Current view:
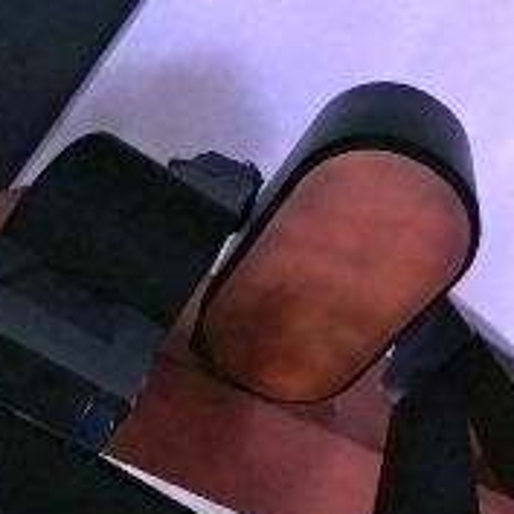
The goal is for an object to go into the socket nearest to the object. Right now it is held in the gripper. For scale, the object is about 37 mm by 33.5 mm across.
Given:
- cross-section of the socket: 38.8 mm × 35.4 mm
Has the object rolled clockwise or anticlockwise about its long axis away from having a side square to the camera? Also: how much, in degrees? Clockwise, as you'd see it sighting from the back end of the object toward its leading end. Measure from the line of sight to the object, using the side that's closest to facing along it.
Anticlockwise, 14°

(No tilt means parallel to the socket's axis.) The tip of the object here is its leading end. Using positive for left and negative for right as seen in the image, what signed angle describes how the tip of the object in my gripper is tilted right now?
10°

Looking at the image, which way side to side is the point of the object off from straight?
Left

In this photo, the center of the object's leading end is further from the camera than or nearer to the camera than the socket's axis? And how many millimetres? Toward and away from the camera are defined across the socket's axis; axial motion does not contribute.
Nearer, 10.7 mm

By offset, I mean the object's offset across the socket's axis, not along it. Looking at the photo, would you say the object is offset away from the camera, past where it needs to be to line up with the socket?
No

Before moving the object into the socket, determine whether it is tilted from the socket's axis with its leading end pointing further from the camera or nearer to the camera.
Further
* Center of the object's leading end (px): (257, 339)
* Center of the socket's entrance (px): (262, 355)
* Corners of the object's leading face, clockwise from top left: (247, 282), (296, 313), (268, 407), (208, 370)
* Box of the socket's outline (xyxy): [187, 302, 337, 419]
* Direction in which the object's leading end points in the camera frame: [-0.51, 0.71, 0.48]
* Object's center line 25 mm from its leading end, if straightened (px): (304, 248)
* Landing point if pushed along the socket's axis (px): (244, 363)
